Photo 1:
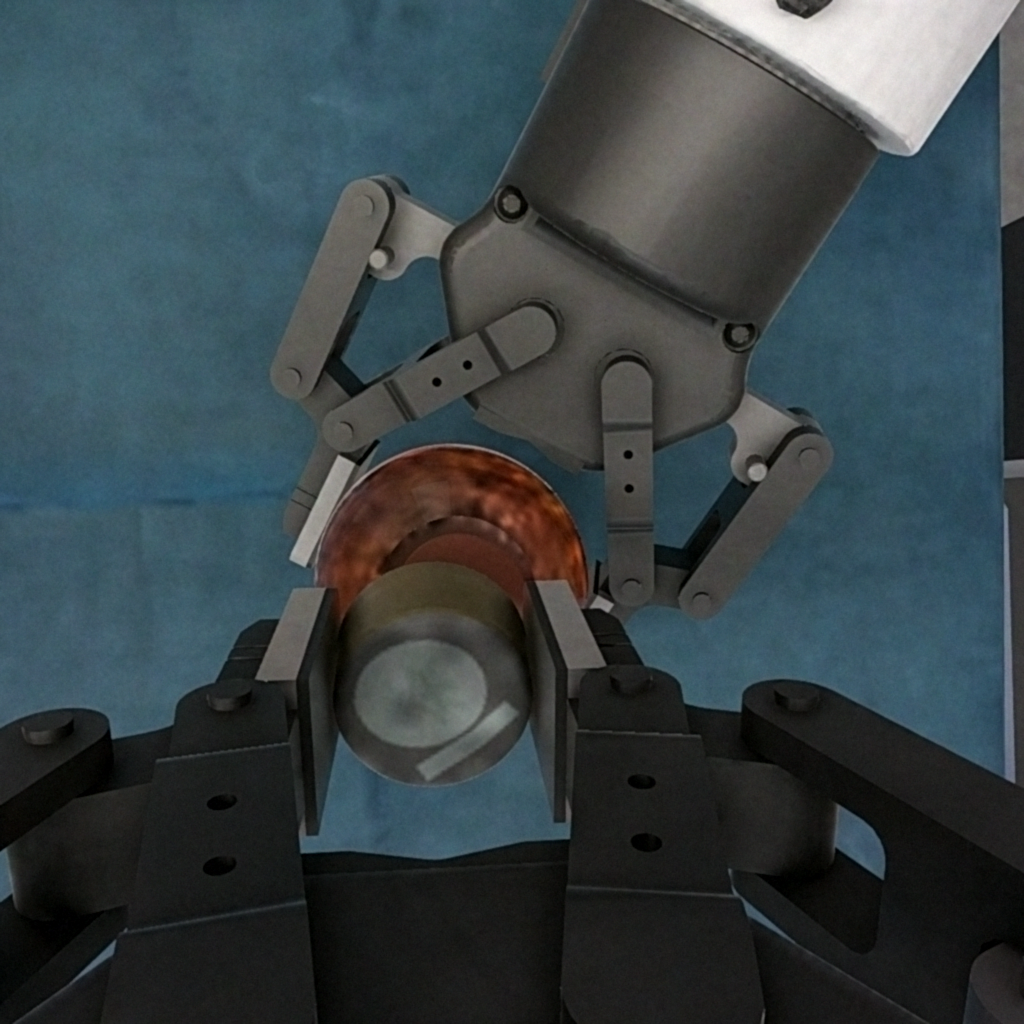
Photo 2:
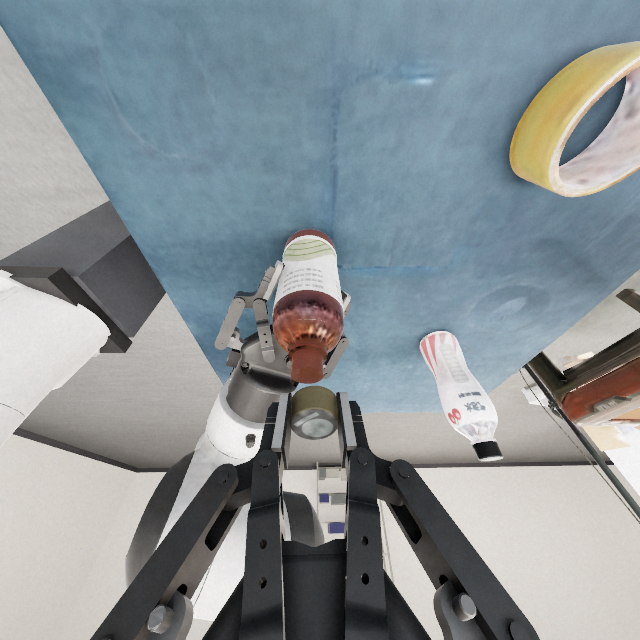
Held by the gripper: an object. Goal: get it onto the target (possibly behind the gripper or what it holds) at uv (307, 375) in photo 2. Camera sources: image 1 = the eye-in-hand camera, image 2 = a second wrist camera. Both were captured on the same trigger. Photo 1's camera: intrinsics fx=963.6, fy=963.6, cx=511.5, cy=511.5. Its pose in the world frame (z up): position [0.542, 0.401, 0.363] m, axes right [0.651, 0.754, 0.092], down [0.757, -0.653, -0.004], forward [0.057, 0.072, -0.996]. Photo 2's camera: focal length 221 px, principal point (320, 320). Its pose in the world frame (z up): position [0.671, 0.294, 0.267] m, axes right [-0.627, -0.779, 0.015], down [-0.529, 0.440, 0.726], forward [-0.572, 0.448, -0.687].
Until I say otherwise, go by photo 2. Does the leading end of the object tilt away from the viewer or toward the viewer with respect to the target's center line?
Away

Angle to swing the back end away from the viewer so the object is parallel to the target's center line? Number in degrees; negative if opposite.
+18

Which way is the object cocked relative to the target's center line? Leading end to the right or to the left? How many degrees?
0°

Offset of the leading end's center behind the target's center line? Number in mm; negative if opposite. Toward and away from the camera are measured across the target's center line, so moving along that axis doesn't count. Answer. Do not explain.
-5.7

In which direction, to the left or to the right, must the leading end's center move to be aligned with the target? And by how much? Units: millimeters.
Left, 5.4 mm

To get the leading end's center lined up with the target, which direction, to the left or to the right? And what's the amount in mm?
Left, 5.4 mm
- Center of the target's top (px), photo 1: (460, 602)
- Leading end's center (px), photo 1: (432, 649)
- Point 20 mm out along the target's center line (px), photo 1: (465, 612)
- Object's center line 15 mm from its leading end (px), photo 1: (434, 694)
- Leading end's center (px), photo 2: (314, 402)
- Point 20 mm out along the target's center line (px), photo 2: (306, 401)
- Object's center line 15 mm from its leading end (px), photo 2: (314, 421)
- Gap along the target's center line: 22.7 mm
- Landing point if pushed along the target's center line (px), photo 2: (314, 372)
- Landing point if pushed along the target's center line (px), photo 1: (431, 632)
